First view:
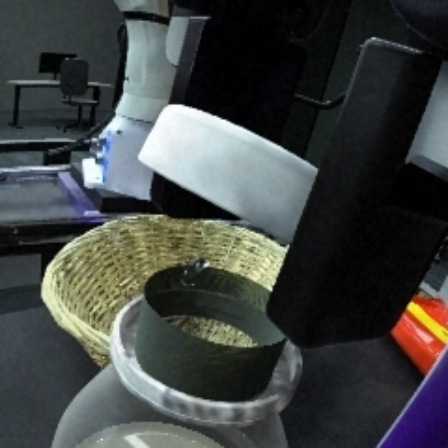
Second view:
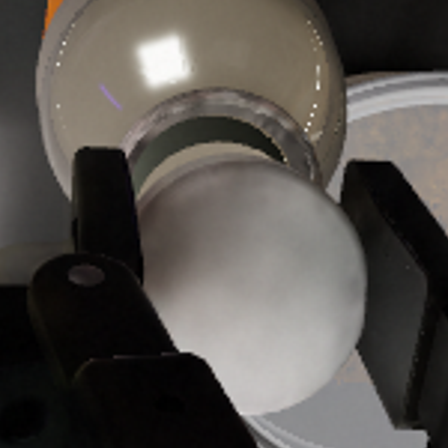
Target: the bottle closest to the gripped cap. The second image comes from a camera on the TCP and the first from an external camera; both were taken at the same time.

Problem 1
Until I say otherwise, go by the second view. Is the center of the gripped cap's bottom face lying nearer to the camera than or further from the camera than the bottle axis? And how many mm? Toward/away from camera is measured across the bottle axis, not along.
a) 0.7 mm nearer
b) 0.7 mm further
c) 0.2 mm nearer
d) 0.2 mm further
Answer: b
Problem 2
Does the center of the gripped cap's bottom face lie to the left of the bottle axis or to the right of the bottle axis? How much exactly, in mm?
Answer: left, 0.4 mm
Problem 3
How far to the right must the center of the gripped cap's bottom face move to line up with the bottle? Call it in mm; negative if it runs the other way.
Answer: 0.4
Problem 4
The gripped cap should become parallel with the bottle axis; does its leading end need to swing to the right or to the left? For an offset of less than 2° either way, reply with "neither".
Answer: right
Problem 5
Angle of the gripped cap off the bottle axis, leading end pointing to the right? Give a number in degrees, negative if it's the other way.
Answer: -5
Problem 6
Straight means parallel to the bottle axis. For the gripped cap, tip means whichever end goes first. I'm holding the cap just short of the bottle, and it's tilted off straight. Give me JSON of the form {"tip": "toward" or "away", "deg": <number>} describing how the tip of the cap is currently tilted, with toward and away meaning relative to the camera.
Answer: {"tip": "away", "deg": 15}
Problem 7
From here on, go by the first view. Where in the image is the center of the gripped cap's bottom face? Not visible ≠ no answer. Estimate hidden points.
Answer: (246, 208)
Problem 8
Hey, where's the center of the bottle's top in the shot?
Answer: (212, 337)
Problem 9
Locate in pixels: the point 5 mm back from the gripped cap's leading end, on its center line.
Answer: (261, 179)
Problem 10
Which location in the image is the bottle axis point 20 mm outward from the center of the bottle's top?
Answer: (243, 234)
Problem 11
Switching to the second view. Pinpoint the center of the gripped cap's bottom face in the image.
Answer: (233, 276)
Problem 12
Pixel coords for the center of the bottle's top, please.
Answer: (217, 200)
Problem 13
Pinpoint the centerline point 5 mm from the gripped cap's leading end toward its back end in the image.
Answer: (238, 284)
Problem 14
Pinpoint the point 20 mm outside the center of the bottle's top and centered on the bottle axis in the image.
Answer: (231, 257)
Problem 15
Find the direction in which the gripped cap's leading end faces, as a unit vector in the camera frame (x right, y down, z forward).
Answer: [0.03, -0.10, 0.99]
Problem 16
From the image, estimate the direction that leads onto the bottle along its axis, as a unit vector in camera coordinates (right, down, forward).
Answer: [0.04, -0.37, 0.93]
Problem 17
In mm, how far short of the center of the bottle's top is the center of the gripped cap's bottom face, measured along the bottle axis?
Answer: 24.3 mm
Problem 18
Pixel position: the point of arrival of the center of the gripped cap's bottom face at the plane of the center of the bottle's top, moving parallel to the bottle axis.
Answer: (216, 205)
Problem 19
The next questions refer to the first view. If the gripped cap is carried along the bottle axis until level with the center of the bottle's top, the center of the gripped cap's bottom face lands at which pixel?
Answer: (208, 337)
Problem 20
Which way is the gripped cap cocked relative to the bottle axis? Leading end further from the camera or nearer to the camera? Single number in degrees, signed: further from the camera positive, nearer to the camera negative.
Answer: -10
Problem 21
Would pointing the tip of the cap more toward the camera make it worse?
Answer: Yes
